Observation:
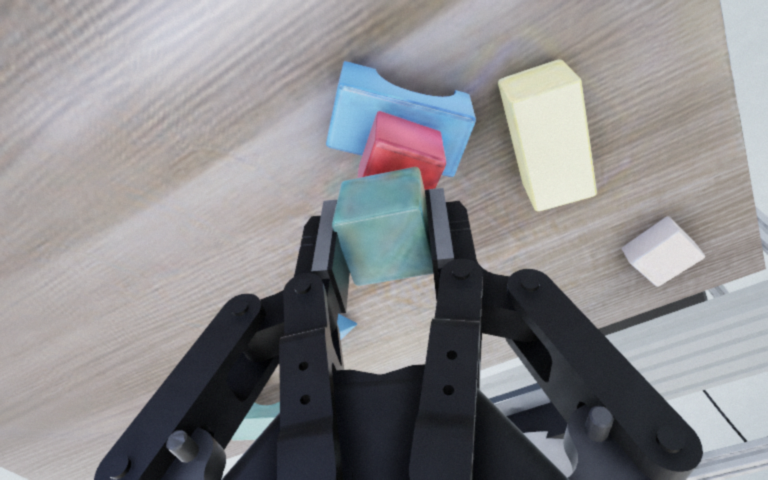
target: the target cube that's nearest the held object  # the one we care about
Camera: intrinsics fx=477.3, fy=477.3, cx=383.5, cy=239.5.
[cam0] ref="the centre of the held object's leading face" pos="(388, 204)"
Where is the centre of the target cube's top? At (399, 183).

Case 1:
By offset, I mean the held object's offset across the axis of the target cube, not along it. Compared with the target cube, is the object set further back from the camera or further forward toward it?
Further back
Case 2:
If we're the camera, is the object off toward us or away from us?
away from us
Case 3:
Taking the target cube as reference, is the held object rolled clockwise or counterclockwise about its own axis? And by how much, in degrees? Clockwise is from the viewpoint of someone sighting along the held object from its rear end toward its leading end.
Counterclockwise, 33 degrees
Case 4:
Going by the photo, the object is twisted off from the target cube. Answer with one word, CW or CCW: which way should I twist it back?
CW
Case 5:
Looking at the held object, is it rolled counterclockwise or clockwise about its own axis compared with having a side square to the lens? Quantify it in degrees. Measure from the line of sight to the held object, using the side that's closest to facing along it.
Counterclockwise, 15 degrees
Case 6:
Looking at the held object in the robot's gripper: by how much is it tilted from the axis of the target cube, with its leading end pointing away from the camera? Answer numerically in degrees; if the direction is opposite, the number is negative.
0
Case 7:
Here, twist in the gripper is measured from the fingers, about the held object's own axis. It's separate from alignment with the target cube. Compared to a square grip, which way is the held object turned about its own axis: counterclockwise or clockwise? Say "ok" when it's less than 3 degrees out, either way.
Counterclockwise
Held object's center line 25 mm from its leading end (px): (386, 244)
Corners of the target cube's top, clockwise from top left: (375, 140), (448, 164), (420, 221), (353, 201)
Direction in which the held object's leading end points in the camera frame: [0.03, -0.60, 0.80]
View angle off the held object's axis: 33 degrees
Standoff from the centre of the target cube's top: 6.5 mm
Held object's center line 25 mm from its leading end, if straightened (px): (388, 244)
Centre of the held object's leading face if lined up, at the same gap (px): (399, 192)
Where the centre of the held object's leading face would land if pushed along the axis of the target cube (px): (388, 196)
